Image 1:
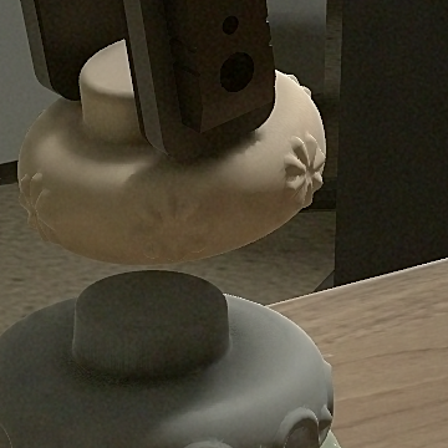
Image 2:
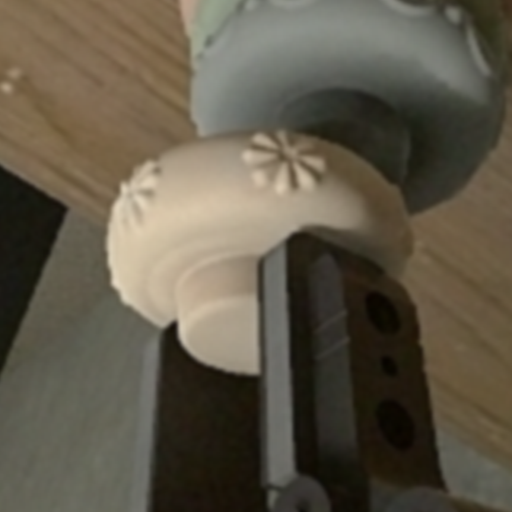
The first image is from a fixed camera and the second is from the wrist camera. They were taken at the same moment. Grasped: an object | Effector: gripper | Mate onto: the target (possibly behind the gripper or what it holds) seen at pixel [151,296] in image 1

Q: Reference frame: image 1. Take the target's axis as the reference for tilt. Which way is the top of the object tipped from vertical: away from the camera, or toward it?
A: toward
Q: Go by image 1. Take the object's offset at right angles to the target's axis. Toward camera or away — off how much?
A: 12.3 mm away from the camera.
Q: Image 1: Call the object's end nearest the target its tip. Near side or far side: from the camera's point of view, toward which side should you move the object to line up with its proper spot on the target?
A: Near side
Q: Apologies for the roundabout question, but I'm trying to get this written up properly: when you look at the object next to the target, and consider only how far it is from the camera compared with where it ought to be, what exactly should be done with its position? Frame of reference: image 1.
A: Move it closer to the camera
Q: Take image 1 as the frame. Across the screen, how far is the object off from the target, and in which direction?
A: 4.6 mm to the right
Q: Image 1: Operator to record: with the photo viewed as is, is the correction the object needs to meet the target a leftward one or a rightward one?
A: Leftward
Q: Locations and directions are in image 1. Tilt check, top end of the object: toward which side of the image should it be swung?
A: Right
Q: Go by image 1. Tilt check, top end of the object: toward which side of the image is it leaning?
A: Left
